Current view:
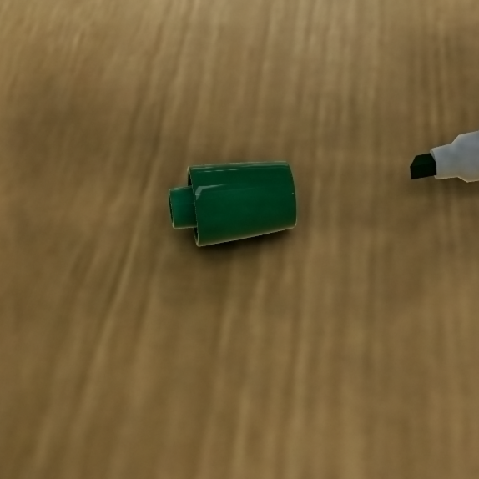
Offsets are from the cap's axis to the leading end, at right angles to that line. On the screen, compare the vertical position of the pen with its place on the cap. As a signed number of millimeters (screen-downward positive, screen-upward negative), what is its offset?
-2.1 mm
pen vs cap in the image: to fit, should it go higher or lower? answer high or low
low
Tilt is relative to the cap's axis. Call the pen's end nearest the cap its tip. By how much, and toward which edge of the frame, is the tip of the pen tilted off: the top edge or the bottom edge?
3° toward the bottom edge
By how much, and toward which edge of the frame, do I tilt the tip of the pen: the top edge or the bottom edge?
3° toward the top edge
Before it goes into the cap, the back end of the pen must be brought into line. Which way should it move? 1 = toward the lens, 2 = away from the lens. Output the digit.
2
